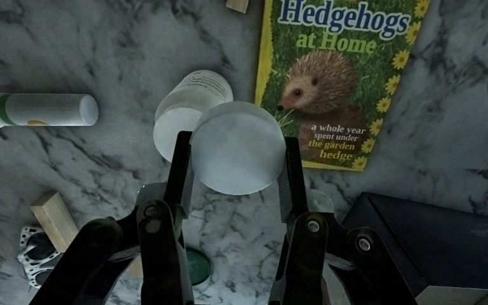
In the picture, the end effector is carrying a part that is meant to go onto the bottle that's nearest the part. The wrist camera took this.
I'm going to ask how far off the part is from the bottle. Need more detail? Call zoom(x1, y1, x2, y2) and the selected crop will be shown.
zoom(100, 0, 400, 300)
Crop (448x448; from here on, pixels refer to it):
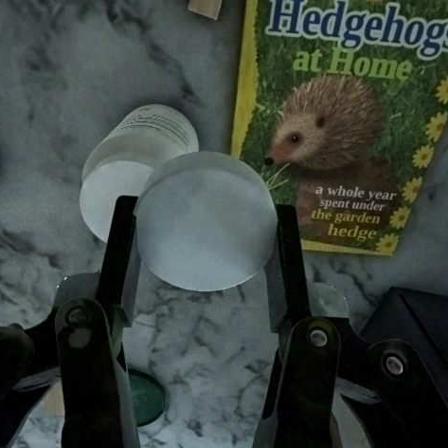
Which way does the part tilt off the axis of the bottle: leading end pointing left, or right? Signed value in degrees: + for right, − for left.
-1
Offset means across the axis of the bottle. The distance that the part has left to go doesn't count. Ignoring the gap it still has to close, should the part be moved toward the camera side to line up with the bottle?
No
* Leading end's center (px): (205, 216)
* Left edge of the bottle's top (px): (79, 195)
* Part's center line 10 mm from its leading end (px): (205, 231)
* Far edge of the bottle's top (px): (121, 249)
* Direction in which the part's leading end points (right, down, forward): [-0.01, -0.52, 0.85]
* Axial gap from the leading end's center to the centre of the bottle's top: 21.9 mm
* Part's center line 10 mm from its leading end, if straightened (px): (204, 230)
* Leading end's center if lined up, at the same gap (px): (117, 235)
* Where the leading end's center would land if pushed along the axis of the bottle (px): (206, 191)
